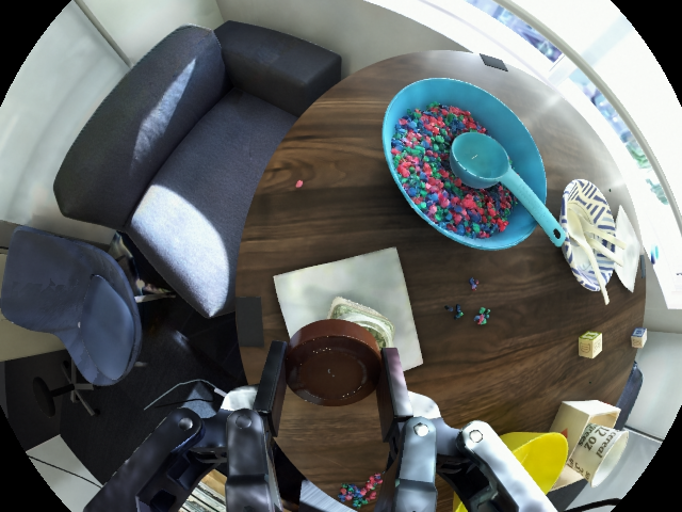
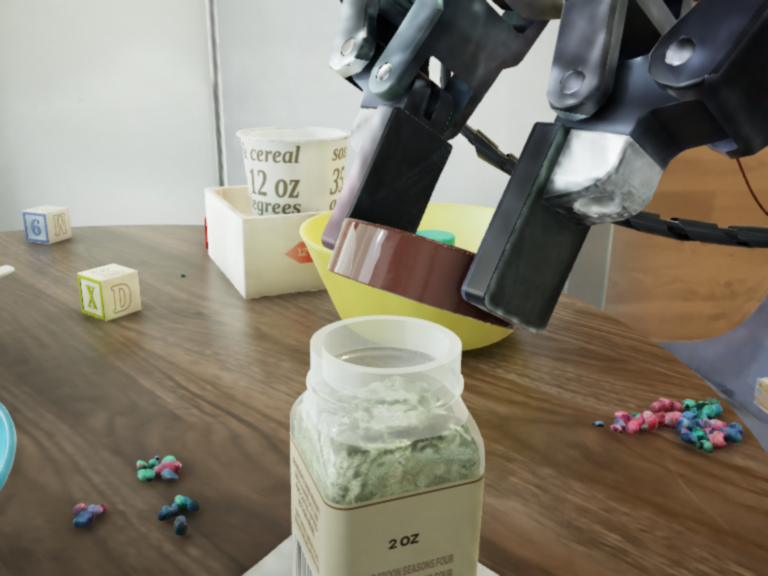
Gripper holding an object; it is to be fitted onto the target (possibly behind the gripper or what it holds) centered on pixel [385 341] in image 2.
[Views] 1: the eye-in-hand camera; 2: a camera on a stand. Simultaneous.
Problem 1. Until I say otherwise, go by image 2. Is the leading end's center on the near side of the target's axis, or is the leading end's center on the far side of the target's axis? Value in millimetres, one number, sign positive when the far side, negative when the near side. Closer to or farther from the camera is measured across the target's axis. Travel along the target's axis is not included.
-12.7
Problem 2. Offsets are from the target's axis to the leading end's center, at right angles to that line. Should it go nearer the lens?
No
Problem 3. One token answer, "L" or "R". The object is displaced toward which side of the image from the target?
R
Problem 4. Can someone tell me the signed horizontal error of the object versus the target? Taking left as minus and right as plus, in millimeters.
+8.2 mm
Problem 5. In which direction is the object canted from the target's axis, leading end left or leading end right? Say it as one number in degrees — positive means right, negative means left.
-16
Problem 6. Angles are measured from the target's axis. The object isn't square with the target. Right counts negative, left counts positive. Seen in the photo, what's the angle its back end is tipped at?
-16°
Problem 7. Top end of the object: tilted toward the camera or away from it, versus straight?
Away
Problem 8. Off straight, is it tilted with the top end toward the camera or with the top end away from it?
Top away
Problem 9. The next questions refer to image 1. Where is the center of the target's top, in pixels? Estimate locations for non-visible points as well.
[360, 354]
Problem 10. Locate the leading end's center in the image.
[333, 358]
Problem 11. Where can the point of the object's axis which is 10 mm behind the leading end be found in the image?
[333, 372]
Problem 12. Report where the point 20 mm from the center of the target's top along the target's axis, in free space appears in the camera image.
[365, 366]
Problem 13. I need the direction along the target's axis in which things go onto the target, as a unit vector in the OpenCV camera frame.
[-0.04, 0.10, 0.99]
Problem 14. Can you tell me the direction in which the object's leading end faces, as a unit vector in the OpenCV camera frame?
[-0.04, -0.30, 0.95]
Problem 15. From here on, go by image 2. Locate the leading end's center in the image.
[421, 299]
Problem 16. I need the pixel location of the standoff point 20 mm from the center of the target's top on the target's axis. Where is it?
[387, 264]
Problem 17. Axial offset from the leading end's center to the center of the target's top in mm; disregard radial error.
15.7 mm
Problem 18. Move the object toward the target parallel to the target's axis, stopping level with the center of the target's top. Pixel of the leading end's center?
[419, 363]
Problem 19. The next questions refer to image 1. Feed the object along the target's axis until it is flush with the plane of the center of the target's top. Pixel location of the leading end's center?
[332, 349]
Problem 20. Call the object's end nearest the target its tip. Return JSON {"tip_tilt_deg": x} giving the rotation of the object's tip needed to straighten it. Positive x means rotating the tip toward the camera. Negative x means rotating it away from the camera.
{"tip_tilt_deg": -23}
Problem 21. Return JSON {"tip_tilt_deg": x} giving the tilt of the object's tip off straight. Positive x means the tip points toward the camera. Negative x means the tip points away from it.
{"tip_tilt_deg": 23}
